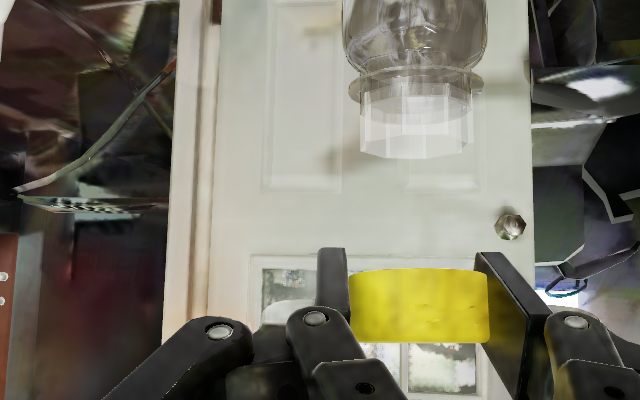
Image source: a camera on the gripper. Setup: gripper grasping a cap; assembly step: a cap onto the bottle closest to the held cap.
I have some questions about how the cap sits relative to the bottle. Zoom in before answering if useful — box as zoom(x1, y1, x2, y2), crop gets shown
zoom(290, 110, 580, 400)
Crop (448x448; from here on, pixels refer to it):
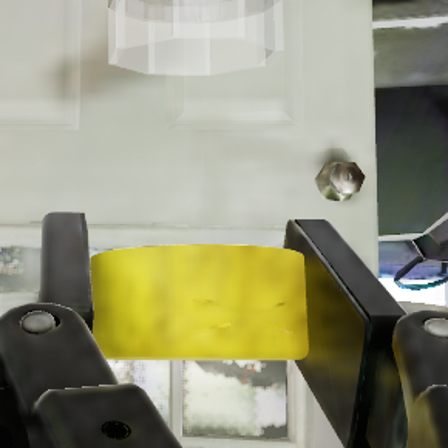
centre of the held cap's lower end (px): (195, 257)
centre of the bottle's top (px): (193, 58)
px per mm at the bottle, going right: 6.1
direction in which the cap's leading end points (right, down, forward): [0.00, -0.97, 0.23]
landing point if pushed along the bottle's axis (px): (194, 60)
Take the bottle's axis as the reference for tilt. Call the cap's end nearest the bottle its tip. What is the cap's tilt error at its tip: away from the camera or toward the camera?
The tip is off by 5° away from the camera.
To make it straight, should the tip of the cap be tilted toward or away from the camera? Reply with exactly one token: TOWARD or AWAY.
TOWARD
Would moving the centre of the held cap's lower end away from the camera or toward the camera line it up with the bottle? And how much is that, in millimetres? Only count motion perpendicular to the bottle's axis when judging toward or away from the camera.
toward, 1.6 mm
